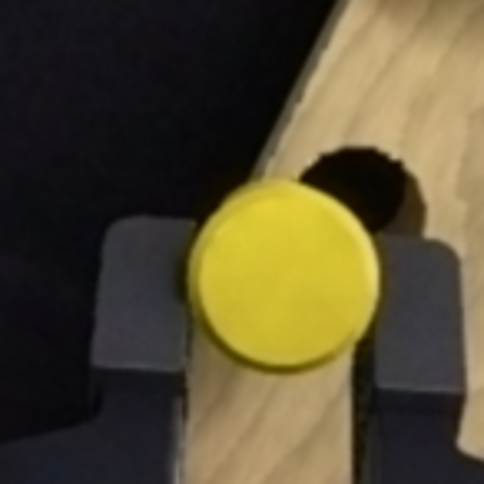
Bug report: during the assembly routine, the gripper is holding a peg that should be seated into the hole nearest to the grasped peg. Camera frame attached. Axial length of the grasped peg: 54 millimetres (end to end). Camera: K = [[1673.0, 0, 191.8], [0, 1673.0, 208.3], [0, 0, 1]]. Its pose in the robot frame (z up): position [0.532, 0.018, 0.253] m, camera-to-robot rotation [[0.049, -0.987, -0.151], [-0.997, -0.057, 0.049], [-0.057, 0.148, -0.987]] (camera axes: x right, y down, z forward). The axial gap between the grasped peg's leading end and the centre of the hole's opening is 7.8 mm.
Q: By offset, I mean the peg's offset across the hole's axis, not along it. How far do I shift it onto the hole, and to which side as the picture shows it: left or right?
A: 9.5 mm to the right

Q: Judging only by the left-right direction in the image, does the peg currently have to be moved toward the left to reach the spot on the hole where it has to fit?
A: No

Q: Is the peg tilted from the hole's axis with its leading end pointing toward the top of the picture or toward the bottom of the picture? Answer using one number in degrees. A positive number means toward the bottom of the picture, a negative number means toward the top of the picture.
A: 7

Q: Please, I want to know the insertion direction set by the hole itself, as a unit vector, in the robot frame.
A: [0.00, 0.00, -1.00]

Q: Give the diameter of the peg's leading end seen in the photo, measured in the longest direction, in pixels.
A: 137 px

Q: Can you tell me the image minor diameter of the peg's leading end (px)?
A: 136 px

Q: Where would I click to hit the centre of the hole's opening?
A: (355, 216)

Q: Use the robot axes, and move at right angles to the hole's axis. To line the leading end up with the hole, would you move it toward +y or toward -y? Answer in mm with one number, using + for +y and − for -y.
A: -9.3

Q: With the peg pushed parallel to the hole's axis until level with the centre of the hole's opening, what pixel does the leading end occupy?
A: (274, 236)

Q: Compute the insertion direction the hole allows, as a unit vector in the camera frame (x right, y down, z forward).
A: [0.06, -0.15, 0.99]

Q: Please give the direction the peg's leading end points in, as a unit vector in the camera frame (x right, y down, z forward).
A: [0.03, -0.03, 1.00]

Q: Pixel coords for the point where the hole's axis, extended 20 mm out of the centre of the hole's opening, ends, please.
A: (362, 245)

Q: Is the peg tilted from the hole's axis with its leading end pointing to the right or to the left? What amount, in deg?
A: left, 1°

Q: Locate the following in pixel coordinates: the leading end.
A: (274, 247)

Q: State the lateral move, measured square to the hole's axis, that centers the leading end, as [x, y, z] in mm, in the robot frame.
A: [3.0, -9.3, 0.0]

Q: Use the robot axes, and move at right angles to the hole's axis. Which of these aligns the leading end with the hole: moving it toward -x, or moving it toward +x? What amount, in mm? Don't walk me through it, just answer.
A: +x, 3.0 mm

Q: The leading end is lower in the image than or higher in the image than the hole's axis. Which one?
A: lower

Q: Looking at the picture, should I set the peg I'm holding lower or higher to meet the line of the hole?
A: higher
